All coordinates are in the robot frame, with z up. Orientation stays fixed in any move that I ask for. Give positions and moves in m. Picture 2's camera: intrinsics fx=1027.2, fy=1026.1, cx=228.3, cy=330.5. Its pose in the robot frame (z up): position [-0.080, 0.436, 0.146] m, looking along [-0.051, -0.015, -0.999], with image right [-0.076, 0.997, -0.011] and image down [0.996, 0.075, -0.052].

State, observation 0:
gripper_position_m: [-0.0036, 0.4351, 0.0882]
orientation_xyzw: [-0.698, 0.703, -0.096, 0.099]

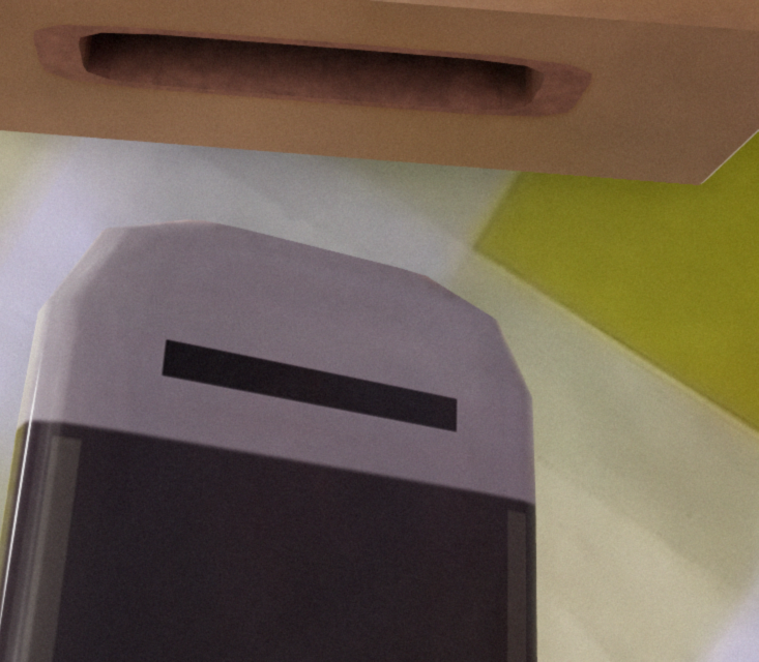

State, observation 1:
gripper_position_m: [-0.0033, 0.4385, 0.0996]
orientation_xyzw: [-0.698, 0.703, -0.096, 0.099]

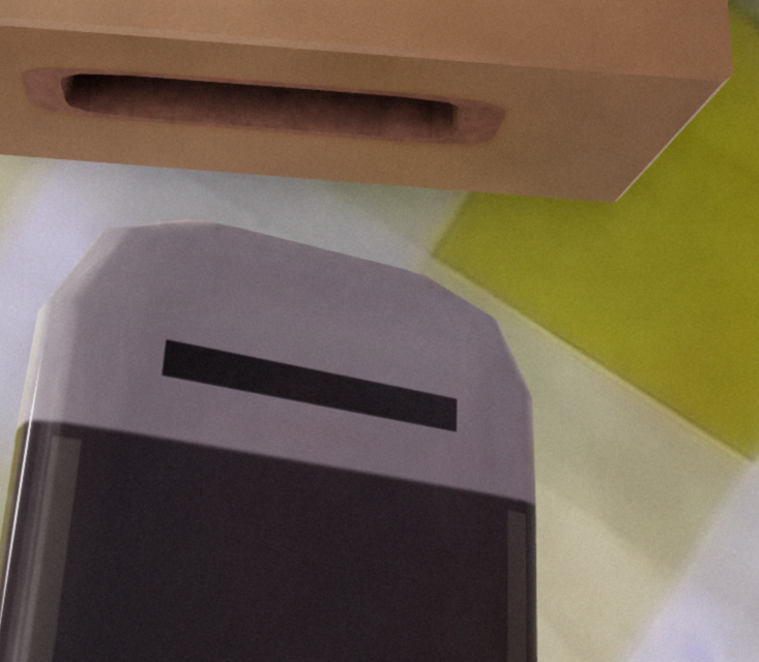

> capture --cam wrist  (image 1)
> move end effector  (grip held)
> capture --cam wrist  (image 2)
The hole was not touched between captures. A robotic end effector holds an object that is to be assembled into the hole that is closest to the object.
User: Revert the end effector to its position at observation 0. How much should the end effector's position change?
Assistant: [-0.0003, -0.0034, -0.0114]
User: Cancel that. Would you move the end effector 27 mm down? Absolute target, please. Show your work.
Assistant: Now at [-0.0033, 0.4385, 0.0996]
Move by [0.0000, 0.0000, -0.0270]
x: -0.0033 + 0.0000 = -0.0033
y: 0.4385 + 0.0000 = 0.4385
z: 0.0996 - 0.0270 = 0.0726
So: [-0.0033, 0.4385, 0.0726]
